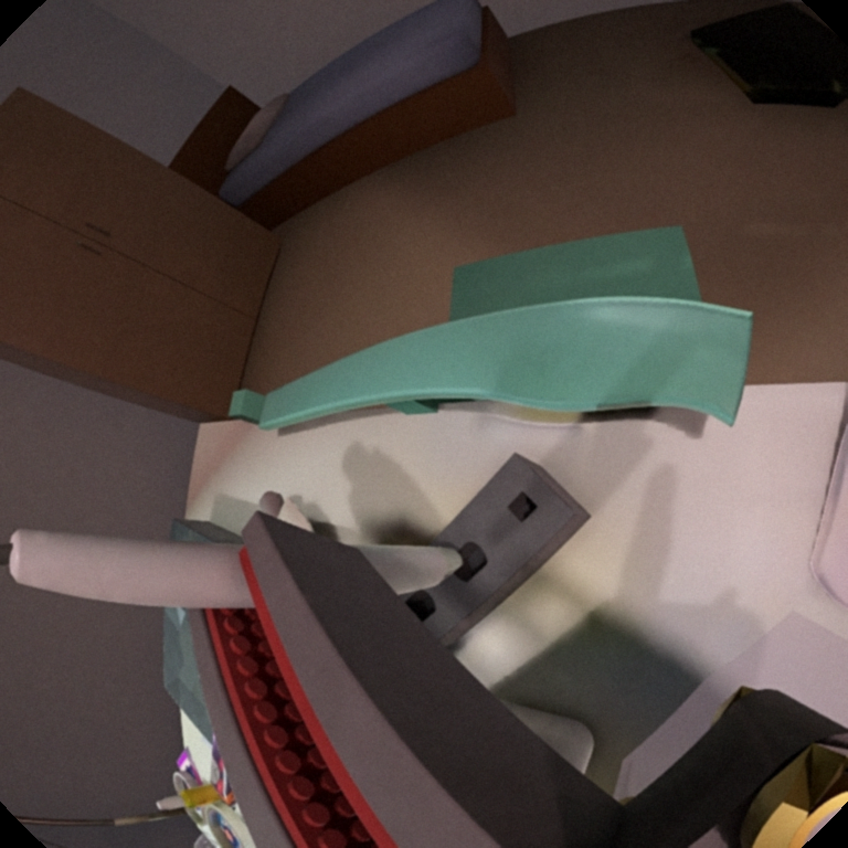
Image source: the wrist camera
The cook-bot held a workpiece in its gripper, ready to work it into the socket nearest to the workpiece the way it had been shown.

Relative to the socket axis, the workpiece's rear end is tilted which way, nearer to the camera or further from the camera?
nearer
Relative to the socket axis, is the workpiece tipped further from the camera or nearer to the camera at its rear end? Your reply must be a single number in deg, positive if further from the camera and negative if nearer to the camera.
-10
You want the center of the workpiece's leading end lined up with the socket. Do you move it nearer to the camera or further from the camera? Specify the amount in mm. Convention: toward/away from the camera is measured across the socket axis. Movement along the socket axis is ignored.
nearer, 0.4 mm
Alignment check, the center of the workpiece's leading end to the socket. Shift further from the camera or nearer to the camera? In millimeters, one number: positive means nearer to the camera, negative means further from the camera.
0.4
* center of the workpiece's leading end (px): (452, 564)
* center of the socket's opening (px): (467, 561)
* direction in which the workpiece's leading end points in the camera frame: [0.40, 0.29, 0.87]
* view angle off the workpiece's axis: 19°
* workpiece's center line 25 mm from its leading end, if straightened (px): (415, 568)
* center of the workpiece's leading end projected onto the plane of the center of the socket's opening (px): (467, 562)
